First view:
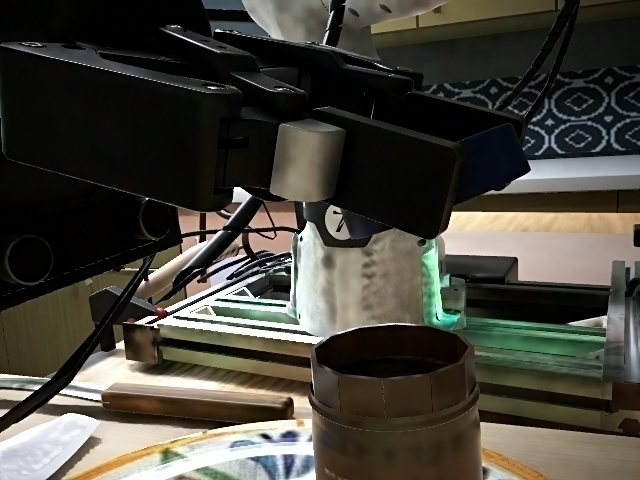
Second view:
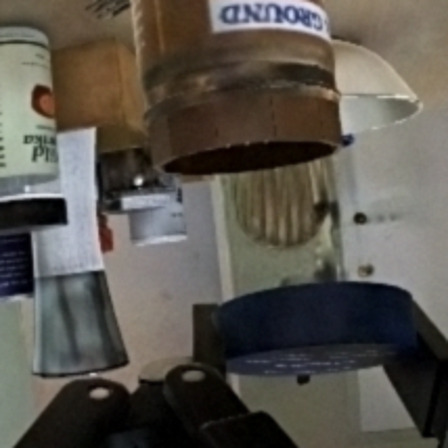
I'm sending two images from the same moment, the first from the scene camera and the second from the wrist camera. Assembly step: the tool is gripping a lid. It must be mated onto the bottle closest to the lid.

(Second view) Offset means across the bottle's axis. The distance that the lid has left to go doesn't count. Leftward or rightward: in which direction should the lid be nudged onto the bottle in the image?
Leftward
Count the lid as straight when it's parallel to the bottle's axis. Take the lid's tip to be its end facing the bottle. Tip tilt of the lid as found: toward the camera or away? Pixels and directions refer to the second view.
As found, the tip is tilted 19° away from the camera.
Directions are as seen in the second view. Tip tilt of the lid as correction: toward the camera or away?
As correction, the tip should be tilted 19° toward the camera.
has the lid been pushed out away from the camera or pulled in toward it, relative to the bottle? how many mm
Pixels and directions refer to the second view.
pushed out away from the camera, 12 mm
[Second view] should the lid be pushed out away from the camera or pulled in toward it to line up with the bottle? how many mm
pulled in toward the camera, 12 mm
